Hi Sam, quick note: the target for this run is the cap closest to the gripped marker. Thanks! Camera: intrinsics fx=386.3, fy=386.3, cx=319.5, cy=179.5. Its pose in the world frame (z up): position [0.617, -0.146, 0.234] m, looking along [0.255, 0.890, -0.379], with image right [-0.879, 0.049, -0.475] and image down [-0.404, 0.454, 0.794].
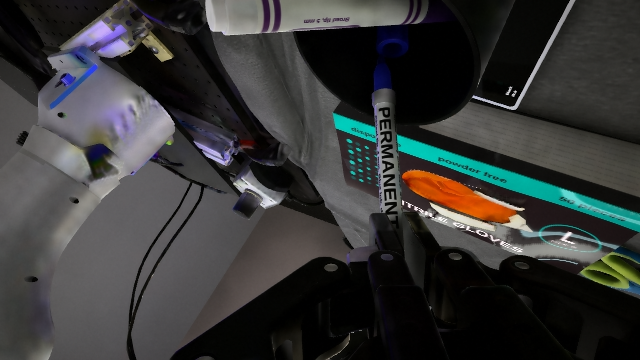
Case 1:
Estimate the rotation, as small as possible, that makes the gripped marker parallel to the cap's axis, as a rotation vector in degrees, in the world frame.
[0, 4, -1]
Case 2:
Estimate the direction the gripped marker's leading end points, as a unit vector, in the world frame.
[0.47, -0.16, -0.87]
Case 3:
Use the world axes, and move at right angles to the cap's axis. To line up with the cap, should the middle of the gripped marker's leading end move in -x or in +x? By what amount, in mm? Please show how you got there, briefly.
Move right ≈ 5.7 mm, along [-0.91, -0.09, -0.40]
Move away from the camera ≈ -2.0 mm, along [-0.02, 0.98, -0.19]
x: 5.7 × -0.91 + -2.0 × -0.02 = -5.1 mm
So: -x, 5.1 mm
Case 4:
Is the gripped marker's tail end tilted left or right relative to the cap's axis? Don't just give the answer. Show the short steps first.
Leading end at (380, 54)
50 mm back along its center line: (386, 145)
If it were straight, that would be at (379, 145)
The difference has a component of 8.0 px right
At about 2.15 px/mm, that's 8.0 / 2.15 = 3.7 mm
Its tail end leans asin(3.7 / 50) = 4° that way, so its leading end points left
So: right
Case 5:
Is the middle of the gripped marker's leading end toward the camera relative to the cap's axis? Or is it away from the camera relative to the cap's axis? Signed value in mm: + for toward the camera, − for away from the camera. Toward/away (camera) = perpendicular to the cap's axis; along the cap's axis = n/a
-2.0
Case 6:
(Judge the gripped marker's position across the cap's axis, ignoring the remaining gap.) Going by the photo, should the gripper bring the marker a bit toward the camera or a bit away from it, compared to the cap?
A bit toward the camera, 2.0 mm.
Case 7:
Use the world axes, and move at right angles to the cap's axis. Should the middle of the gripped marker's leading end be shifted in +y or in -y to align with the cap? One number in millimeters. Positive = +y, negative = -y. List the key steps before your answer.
Move right ≈ 5.7 mm, along [-0.91, -0.09, -0.40]
Move away from the camera ≈ -2.0 mm, along [-0.02, 0.98, -0.19]
y: 5.7 × -0.09 + -2.0 × 0.98 = -2.5 mm
So: -2.5
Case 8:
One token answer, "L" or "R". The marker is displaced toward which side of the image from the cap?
L
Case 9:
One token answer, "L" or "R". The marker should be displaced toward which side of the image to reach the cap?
R
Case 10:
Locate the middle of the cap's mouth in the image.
(392, 49)
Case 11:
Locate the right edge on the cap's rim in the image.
(401, 48)
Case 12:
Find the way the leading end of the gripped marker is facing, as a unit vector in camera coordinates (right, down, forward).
[-0.01, -0.95, 0.31]
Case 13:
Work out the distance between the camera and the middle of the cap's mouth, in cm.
20.9 cm
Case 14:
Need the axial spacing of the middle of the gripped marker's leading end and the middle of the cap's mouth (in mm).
1.7 mm
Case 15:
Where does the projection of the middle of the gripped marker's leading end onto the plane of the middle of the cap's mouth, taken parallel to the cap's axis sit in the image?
(380, 51)
